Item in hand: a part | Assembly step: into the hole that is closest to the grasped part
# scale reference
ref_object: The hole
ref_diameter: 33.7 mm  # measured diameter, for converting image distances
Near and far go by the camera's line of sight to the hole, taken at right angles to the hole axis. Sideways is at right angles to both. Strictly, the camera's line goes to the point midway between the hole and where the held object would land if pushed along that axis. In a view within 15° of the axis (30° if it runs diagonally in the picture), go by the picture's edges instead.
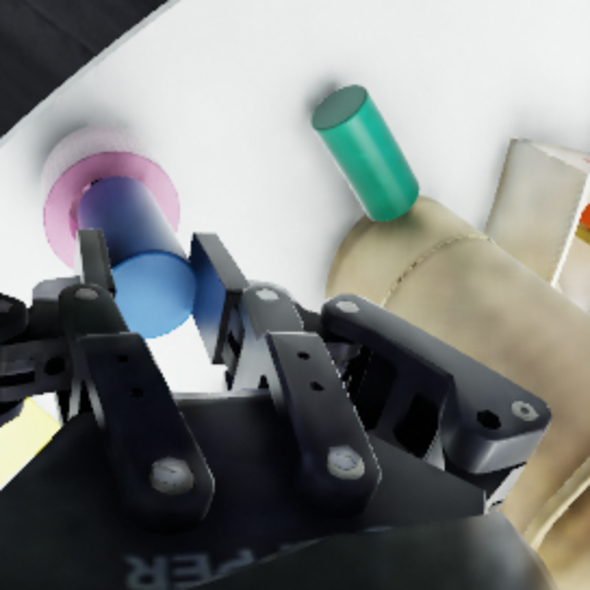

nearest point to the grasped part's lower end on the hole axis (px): [114, 221]
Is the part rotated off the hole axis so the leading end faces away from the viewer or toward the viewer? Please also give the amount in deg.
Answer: toward, 1.5°
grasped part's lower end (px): [116, 212]
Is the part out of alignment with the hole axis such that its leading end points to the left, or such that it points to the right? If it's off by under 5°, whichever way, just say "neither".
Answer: neither
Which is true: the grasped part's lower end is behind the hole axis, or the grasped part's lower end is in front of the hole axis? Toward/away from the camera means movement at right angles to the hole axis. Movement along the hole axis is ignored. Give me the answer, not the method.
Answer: in front
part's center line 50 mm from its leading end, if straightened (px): [139, 275]
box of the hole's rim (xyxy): [68, 177, 156, 257]
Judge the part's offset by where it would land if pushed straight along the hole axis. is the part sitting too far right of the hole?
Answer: yes
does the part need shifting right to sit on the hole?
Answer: no
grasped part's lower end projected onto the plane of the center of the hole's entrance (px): [115, 208]
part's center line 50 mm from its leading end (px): [141, 278]
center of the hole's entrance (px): [112, 218]
